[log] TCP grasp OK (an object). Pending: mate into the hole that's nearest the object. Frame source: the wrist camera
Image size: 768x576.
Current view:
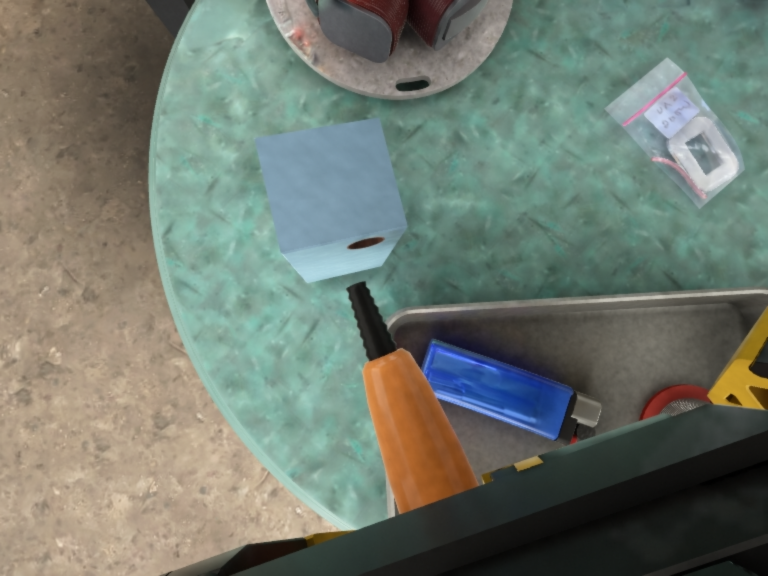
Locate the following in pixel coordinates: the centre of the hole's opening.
(365, 243)
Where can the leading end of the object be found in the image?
(355, 284)
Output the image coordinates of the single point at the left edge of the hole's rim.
(348, 247)
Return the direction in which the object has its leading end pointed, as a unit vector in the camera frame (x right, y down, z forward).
[-0.37, -0.92, 0.15]
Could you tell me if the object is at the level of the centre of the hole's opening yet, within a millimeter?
No
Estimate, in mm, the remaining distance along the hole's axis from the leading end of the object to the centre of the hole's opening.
12 mm
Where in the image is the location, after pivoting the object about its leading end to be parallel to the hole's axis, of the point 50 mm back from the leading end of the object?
(394, 445)
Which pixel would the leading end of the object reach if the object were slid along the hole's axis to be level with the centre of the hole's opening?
(346, 246)
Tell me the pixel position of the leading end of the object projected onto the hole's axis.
(375, 280)
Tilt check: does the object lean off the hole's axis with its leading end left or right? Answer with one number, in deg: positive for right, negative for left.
-8
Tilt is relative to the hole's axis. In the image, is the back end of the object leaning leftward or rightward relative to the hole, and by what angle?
Rightward, 8°
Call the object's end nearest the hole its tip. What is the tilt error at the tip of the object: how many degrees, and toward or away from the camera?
5° away from the camera
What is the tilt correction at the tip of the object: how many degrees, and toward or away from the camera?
5° toward the camera
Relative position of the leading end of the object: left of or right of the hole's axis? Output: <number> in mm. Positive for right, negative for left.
-6
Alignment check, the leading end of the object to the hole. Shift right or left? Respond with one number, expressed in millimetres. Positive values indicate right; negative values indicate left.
6
